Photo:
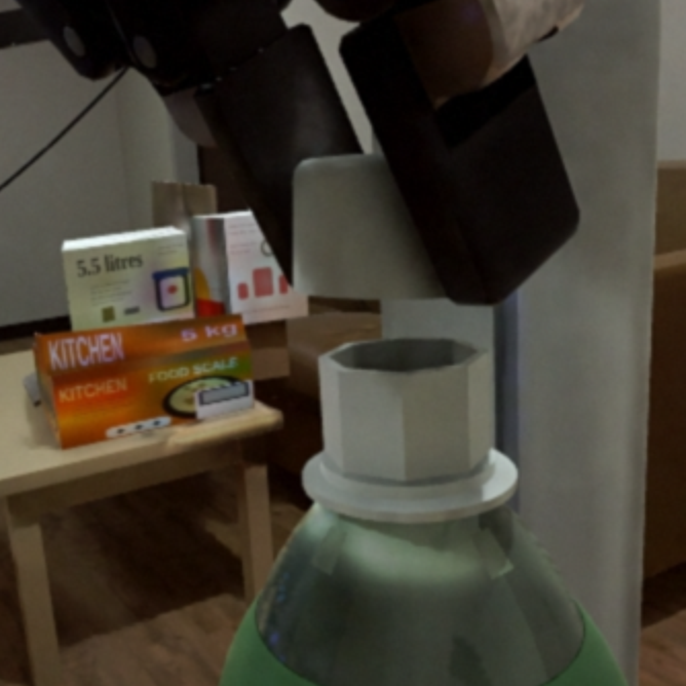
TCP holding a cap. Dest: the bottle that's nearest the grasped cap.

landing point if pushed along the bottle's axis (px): (395, 347)
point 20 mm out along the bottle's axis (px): (396, 217)
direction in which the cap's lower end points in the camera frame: [0.02, 0.98, 0.19]
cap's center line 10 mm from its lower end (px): (394, 221)
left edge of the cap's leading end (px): (294, 289)
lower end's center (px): (393, 288)
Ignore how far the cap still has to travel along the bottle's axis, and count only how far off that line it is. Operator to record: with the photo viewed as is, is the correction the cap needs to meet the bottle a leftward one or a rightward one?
Rightward
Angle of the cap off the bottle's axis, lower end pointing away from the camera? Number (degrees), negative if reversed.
-4
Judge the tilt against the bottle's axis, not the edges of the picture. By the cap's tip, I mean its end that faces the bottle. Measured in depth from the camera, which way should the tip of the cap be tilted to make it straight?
Away from the camera
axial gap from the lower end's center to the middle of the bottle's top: 9.1 mm
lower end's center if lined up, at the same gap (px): (399, 292)
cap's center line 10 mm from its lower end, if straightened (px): (390, 221)
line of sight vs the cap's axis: 85 degrees
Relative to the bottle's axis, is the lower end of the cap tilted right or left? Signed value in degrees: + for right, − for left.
-3
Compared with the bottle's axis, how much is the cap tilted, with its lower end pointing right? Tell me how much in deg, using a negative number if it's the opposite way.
-3
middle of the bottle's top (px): (401, 352)
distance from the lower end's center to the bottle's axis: 3.8 mm
